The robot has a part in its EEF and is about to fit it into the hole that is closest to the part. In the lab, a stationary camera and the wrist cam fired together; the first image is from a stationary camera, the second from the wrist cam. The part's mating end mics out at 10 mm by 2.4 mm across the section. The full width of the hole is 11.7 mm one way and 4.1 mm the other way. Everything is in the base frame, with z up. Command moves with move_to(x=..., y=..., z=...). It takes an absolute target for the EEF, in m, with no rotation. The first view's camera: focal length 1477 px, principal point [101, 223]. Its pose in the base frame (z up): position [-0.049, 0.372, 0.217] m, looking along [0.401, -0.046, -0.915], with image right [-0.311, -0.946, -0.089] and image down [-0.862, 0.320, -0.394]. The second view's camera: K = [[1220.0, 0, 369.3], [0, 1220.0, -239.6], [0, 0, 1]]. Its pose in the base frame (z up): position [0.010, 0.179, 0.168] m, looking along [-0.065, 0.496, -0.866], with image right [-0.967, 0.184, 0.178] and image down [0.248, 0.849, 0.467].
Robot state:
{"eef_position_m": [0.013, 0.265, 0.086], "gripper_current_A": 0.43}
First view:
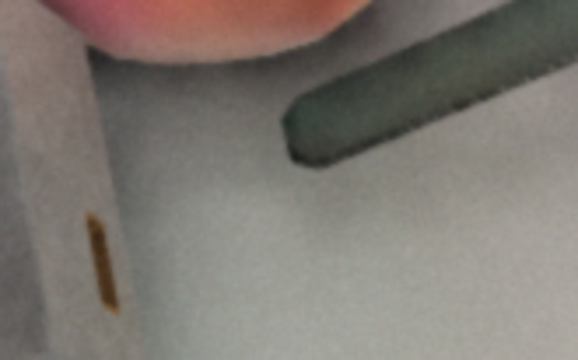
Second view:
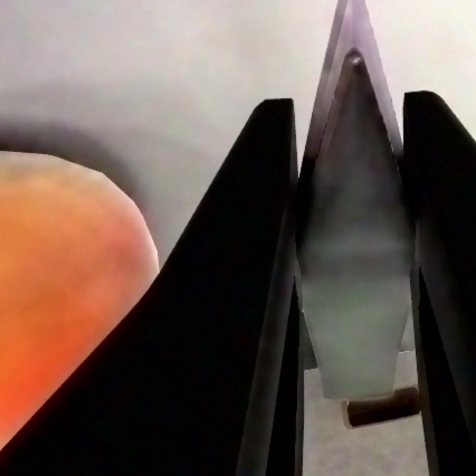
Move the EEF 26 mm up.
move_to(x=0.013, y=0.265, z=0.112)
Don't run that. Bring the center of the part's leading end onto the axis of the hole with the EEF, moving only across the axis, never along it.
move_to(x=0.008, y=0.265, z=0.085)
